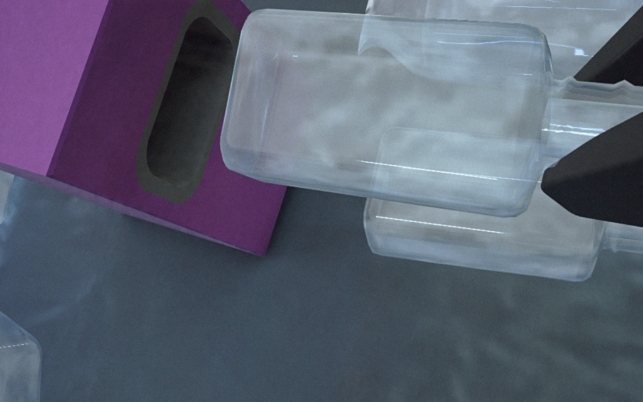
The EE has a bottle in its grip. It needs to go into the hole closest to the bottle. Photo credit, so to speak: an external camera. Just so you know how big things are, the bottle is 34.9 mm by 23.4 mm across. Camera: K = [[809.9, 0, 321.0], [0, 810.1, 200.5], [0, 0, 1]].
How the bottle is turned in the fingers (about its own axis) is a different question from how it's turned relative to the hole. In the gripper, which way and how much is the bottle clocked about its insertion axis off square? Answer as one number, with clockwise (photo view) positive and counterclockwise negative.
-27°
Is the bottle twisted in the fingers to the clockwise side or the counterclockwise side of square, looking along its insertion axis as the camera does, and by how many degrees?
the counterclockwise side, 27 degrees
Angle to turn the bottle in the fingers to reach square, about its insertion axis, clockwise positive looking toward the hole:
+27°
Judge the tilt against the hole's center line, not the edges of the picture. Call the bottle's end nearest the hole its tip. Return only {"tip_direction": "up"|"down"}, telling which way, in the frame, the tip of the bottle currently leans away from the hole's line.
{"tip_direction": "down"}
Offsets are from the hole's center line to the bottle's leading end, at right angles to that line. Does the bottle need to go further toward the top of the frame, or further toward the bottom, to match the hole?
Further toward the bottom
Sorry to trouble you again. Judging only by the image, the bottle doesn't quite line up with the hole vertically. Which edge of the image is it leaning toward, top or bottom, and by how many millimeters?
Top, 5 mm
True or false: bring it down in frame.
True
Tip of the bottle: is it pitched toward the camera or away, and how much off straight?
Away, 2°
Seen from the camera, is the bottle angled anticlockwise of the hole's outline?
Yes
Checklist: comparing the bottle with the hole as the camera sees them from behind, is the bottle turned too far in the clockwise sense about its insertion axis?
No
